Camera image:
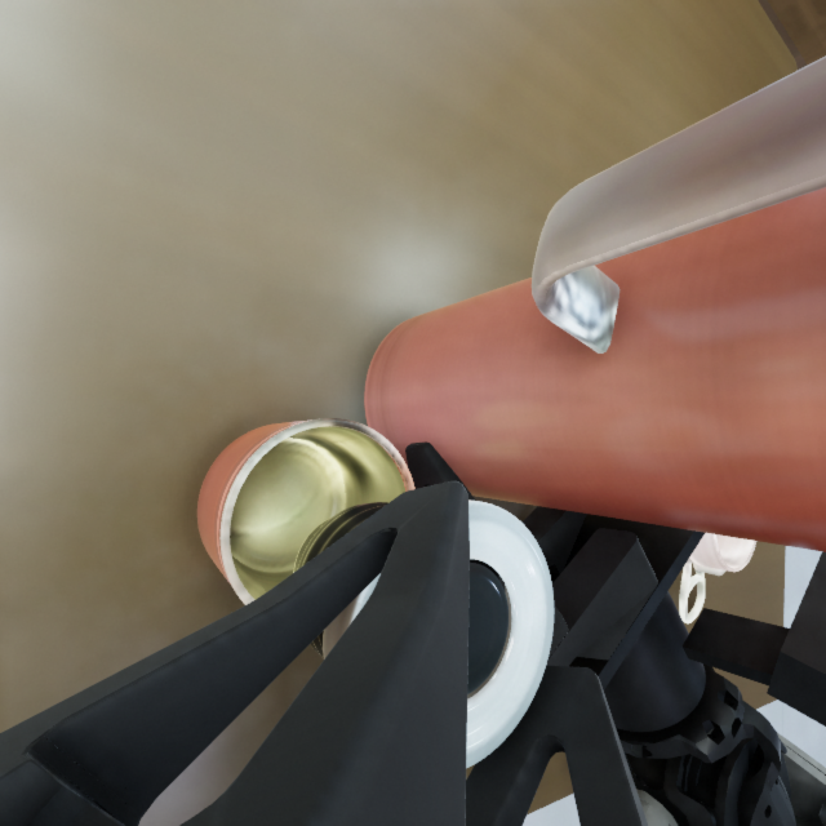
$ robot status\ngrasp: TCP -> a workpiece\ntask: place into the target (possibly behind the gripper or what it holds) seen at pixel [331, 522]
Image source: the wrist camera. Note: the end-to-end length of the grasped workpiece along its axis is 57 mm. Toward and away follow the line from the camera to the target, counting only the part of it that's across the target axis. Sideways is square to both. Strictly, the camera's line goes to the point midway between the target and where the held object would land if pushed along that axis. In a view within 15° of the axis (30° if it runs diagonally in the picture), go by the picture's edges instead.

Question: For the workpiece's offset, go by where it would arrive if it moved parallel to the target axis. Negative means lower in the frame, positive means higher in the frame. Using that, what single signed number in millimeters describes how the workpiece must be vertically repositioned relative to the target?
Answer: +9.8 mm

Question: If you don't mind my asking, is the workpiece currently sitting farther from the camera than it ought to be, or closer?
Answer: farther

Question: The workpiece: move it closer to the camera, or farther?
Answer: Closer

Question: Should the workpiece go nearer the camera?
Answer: Yes
